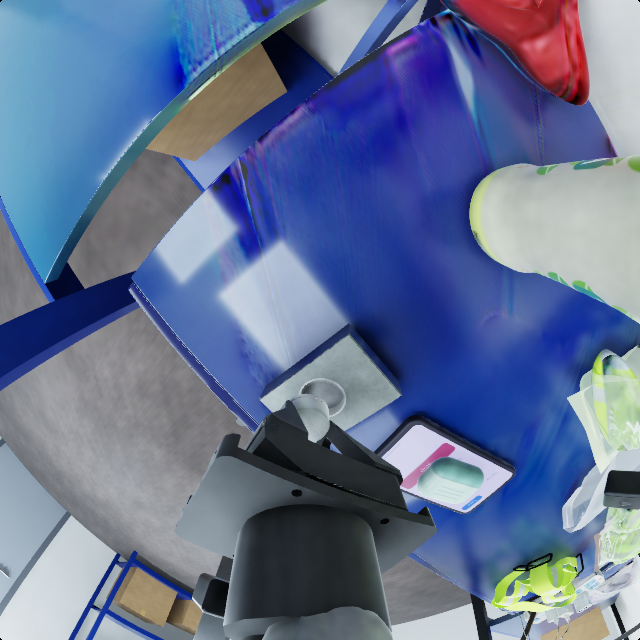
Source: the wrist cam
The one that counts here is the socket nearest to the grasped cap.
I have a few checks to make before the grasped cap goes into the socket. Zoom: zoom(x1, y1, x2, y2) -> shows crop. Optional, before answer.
zoom(260, 330, 390, 460)
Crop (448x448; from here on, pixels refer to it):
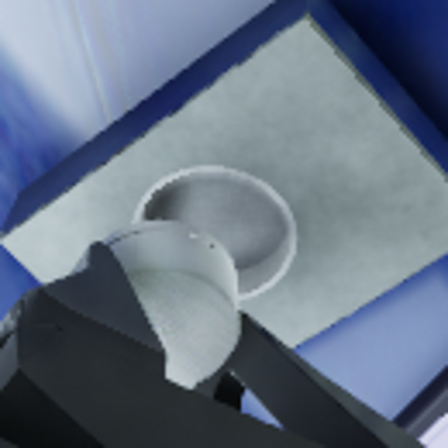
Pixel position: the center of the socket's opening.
(213, 237)
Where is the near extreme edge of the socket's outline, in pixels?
(226, 173)
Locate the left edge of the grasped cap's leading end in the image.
(83, 274)
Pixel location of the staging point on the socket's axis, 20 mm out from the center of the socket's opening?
(205, 294)
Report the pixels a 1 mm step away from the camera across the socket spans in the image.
4.0
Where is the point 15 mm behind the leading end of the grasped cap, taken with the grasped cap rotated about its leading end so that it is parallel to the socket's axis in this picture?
(150, 330)
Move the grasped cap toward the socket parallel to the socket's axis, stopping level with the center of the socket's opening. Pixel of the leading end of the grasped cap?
(166, 254)
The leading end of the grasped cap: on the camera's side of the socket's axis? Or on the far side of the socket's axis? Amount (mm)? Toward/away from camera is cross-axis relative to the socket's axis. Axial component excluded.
Far side, 6.4 mm
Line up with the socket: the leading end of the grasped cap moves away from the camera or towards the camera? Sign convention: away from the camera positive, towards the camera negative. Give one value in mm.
-6.4
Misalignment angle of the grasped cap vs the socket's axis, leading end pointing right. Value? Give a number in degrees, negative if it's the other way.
-6.7
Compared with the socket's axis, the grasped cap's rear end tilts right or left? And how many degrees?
Right, 6.7°
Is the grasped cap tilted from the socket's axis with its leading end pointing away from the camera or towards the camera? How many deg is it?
Away, 1.8°
